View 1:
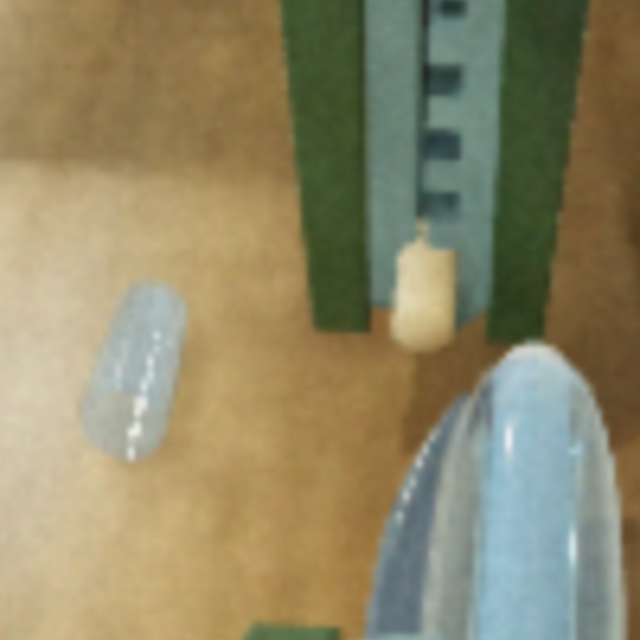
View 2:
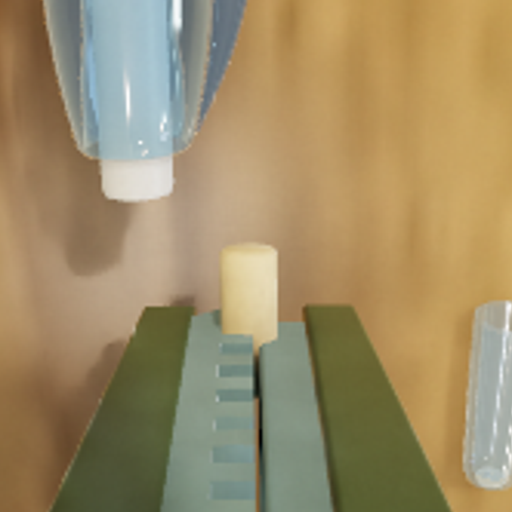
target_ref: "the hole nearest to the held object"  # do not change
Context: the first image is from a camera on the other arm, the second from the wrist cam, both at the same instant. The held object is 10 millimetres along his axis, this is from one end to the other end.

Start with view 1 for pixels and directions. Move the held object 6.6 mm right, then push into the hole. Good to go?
Not yet. Tilt the held object's rear end 8° farther from the camera, pivoting on its leading end. Then make that move, and guide it straight in.
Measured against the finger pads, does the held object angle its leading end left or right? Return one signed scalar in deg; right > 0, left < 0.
0
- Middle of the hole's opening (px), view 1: [533, 374]
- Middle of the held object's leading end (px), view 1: [422, 331]
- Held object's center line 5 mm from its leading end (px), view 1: [427, 273]
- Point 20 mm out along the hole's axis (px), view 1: [539, 186]
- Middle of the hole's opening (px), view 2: [138, 190]
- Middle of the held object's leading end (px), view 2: [248, 248]
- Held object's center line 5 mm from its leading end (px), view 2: [249, 324]
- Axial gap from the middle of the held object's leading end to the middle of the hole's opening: 4.1 mm
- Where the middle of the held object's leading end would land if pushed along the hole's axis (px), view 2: [246, 186]
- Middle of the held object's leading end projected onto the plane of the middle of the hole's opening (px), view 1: [419, 373]
